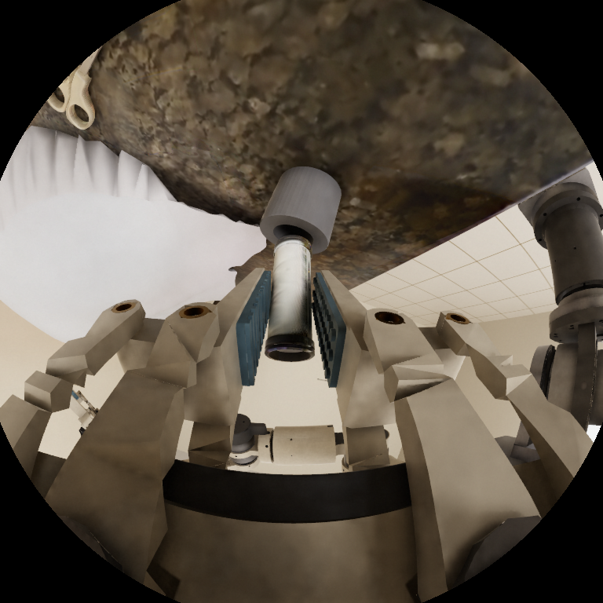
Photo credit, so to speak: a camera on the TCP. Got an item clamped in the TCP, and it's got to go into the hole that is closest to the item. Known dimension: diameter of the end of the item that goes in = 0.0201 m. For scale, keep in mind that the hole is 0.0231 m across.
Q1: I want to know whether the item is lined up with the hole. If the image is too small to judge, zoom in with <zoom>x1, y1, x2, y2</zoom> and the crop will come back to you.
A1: <zoom>220, 200, 420, 400</zoom>
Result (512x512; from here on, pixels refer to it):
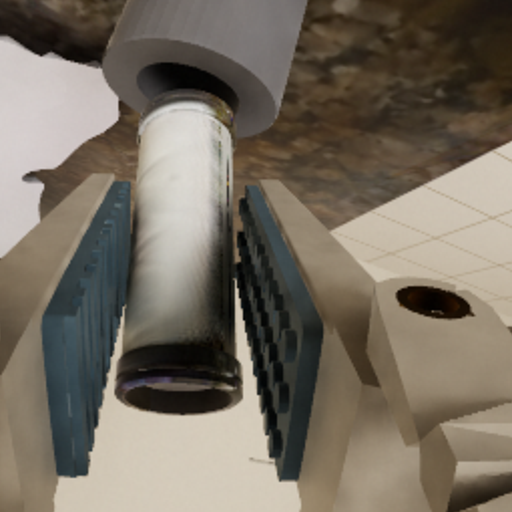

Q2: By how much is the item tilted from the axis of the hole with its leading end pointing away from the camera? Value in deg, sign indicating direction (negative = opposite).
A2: 20

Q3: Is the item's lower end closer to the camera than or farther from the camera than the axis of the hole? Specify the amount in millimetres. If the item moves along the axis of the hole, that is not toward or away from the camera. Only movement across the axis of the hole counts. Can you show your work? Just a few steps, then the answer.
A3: Leading end at [187, 123], hole at [187, 93]
Gap along the axis ≈ 7.1 mm
Pushed straight in, it lands at [196, 95]
Its miss has a component of 1.7 px closer to the camera
Scale that way ≈ 2.2 px/mm
Offset = 1.7 / 2.2 = 0.8 mm
So: Closer, 0.8 mm

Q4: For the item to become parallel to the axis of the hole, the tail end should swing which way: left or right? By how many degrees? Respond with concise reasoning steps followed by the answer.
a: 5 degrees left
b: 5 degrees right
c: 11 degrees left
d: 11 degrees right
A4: Leading end at [187, 123]
50 mm back along its center line: [180, 349]
If it were straight, that would be at [114, 357]
The difference has a component of 55.8 px right
At about 5.71 px/mm, that's 55.8 / 5.71 = 9.8 mm
Its tail end leans asin(9.8 / 50) = 11° that way, so its leading end points left
So: c
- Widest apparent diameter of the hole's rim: 107 px
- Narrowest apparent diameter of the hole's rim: 51 px
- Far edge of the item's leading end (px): [180, 154]
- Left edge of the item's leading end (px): [140, 114]
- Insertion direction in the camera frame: [0.27, -0.94, 0.23]
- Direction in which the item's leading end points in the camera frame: [0.00, -0.86, 0.52]
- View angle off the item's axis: 45 degrees
